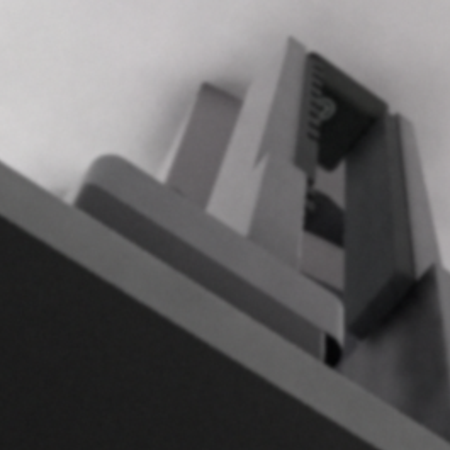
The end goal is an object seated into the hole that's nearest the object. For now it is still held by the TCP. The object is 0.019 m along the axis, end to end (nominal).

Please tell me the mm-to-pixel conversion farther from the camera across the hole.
2.4

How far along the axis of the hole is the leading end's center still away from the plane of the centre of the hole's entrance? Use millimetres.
12 mm

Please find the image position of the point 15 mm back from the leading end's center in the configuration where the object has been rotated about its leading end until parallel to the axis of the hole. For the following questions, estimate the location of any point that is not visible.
(329, 86)

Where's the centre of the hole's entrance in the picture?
(311, 209)

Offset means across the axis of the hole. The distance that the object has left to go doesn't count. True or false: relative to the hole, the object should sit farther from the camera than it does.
True

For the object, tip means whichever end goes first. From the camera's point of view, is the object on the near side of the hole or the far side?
The near side.

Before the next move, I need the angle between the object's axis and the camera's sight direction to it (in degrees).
63 deg

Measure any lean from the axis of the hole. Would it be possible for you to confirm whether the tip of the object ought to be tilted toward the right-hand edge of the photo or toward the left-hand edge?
It ought to be tilted toward the right-hand edge.

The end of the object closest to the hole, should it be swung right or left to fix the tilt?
It should be swung right.

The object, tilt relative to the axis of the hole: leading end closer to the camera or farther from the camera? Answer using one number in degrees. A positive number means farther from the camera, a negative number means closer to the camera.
2

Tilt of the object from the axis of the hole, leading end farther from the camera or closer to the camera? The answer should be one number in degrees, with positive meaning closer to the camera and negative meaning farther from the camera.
-2

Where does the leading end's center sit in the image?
(290, 151)

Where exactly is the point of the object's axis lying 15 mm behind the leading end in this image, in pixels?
(339, 94)

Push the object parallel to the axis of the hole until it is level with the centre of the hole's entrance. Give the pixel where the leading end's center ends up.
(260, 202)
